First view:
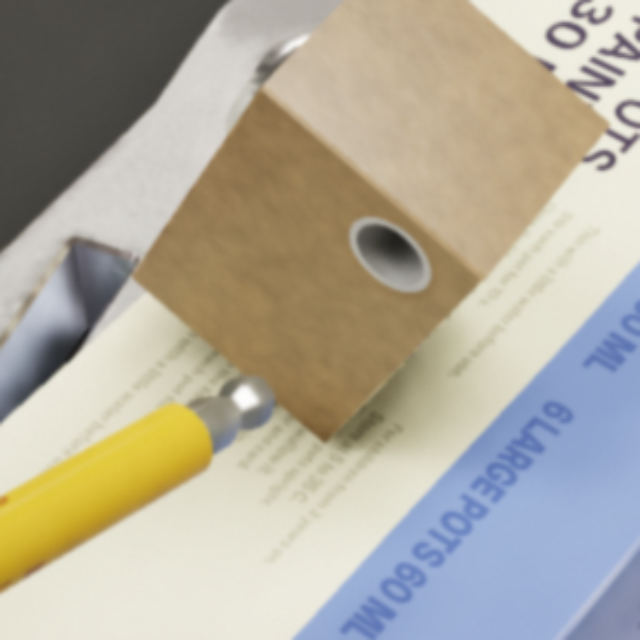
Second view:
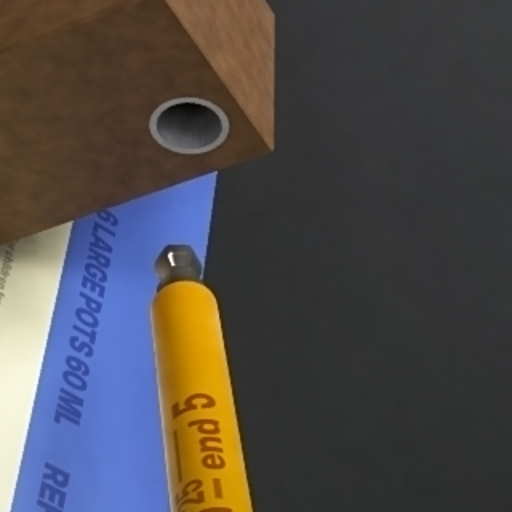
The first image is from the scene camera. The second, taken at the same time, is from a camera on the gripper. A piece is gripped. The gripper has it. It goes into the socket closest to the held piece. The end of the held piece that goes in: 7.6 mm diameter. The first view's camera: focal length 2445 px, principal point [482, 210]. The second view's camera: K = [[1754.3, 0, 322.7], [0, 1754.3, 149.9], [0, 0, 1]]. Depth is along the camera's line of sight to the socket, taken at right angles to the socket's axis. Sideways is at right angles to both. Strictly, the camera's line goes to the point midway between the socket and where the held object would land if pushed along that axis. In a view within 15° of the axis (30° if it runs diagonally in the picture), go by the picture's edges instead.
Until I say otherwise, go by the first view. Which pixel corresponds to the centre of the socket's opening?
[389, 255]
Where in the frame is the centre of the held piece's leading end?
[260, 394]
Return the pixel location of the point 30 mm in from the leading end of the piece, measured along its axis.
[53, 513]
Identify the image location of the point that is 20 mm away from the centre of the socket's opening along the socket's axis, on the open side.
[284, 378]
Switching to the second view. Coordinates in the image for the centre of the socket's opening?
[189, 126]
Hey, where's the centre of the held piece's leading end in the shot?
[176, 258]
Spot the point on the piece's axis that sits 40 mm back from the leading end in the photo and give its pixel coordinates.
[202, 454]
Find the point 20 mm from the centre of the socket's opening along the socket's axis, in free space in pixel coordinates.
[183, 241]
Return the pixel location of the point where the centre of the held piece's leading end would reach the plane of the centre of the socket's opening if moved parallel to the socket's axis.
[184, 123]
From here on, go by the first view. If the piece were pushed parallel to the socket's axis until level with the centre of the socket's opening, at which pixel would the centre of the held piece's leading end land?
[383, 251]
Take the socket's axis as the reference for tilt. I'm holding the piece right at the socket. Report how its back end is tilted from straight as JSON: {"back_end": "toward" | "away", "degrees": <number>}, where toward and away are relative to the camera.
{"back_end": "toward", "degrees": 15}
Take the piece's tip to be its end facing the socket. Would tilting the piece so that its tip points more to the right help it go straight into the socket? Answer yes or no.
no
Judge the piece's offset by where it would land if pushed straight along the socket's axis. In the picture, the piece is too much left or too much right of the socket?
Too much left
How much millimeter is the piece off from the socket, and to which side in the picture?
1 mm to the left
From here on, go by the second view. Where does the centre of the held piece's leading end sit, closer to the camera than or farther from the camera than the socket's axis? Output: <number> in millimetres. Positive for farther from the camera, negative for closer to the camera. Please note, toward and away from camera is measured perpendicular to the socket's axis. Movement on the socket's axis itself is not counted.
0
